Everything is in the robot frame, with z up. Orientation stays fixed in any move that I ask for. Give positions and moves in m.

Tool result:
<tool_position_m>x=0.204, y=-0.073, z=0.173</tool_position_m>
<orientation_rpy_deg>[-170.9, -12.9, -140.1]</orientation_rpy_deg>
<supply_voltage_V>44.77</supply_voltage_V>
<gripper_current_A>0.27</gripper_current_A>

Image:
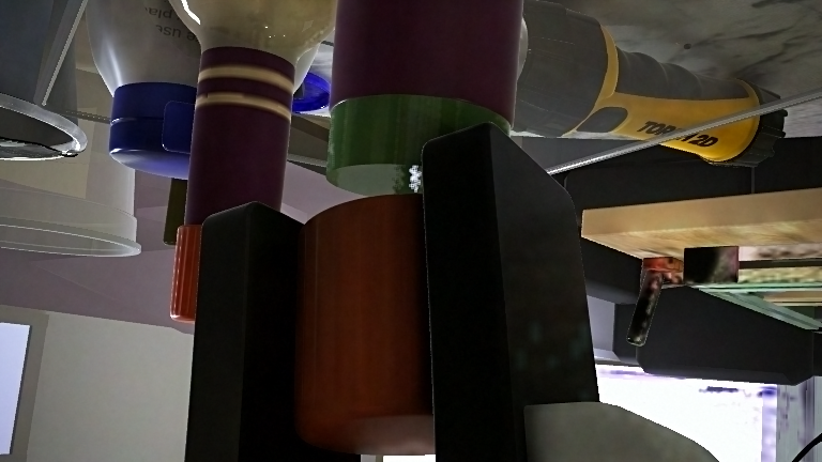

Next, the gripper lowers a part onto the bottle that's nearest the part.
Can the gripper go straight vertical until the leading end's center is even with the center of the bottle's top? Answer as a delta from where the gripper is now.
x=0.000, y=0.000, z=-0.006
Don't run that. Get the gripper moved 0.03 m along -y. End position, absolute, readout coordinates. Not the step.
x=0.204, y=-0.103, z=0.173
